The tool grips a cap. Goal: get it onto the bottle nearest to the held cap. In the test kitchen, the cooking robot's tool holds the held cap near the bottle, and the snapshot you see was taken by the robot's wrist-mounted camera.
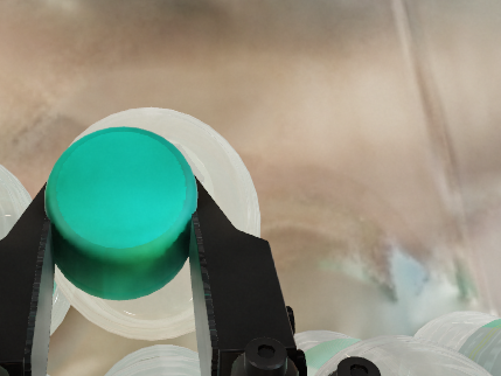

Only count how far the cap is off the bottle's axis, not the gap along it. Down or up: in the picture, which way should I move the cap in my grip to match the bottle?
up
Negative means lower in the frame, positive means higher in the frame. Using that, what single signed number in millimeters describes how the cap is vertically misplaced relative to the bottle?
-10 mm
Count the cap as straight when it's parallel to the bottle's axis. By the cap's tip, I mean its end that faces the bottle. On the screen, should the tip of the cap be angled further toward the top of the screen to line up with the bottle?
Yes
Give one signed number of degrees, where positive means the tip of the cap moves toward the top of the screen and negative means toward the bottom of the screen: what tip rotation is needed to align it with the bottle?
21.8
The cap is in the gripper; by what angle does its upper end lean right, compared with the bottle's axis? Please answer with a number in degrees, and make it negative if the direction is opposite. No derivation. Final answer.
0.9
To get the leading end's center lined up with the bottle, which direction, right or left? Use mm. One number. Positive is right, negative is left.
6
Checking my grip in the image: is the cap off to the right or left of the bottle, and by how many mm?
Left, 6 mm
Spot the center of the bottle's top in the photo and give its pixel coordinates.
(152, 191)
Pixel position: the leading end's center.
(121, 229)
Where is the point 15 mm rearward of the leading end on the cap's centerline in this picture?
(121, 193)
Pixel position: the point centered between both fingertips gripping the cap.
(121, 184)
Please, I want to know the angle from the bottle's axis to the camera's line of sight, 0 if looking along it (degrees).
7.6°
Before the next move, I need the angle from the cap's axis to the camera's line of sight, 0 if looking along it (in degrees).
27.0°
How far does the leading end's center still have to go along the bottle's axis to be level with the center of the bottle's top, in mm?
Unclear when looking along the axis: roughly 0 to 20 mm. A side view would help.
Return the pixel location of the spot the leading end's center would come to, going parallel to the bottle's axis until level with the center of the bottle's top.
(123, 236)
